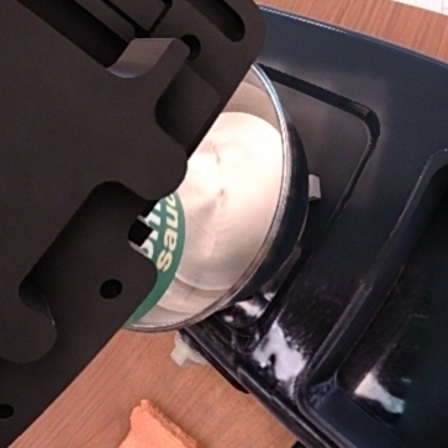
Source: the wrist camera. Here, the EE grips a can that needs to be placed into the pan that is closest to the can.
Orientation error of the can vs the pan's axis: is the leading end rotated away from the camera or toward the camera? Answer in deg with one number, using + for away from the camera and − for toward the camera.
1
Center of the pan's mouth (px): [150, 177]
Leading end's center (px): [108, 247]
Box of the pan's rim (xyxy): [57, 42, 280, 324]
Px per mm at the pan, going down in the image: 2.6
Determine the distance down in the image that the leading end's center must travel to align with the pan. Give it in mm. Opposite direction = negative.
-29.4
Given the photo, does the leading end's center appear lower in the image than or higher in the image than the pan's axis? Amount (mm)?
Lower, 29.4 mm
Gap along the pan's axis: 14.3 mm
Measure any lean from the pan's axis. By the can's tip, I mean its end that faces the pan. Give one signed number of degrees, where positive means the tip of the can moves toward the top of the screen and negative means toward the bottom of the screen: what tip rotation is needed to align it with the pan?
11
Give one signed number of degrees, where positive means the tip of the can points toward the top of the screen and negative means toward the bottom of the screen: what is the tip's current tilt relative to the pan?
-11
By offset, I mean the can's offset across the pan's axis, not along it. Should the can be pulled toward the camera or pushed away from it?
pushed
